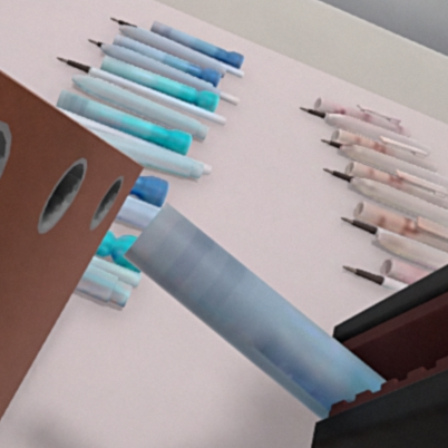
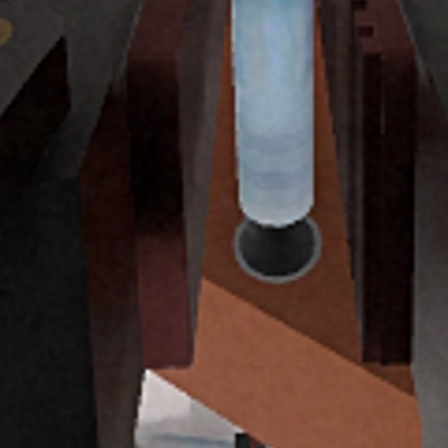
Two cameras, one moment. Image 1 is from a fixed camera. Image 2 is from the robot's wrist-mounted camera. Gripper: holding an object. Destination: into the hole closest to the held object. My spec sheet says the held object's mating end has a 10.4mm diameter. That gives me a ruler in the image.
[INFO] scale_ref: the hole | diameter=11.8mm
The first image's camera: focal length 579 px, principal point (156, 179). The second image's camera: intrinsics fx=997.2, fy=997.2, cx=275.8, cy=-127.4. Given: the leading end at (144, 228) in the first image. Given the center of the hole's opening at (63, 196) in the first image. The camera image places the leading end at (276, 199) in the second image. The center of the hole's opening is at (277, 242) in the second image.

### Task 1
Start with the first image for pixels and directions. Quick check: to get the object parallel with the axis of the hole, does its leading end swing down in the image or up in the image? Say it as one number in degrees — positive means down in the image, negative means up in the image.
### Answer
9
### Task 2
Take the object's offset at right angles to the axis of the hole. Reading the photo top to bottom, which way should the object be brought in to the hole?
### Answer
Toward the bottom
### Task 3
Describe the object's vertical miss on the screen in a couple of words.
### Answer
Too far up
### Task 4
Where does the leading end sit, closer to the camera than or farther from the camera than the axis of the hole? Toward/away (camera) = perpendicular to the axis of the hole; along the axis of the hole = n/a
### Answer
Closer
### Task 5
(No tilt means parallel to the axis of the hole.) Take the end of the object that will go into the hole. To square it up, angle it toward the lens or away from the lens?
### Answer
Away from the lens
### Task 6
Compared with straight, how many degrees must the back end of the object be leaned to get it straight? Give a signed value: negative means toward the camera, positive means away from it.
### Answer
-7°
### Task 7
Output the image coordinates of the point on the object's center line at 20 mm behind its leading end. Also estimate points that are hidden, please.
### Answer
(247, 313)
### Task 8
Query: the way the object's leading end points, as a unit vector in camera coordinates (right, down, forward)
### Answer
[-0.77, -0.63, 0.04]
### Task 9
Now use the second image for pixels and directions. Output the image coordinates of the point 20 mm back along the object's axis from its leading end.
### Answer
(273, 84)
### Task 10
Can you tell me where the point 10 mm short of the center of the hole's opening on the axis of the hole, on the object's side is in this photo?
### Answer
(276, 201)
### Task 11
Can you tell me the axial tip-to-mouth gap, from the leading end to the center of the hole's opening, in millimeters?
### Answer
14
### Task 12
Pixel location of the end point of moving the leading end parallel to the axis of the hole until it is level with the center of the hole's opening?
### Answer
(277, 257)
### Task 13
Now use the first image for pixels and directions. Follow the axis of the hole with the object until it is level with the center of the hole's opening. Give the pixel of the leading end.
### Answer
(67, 183)
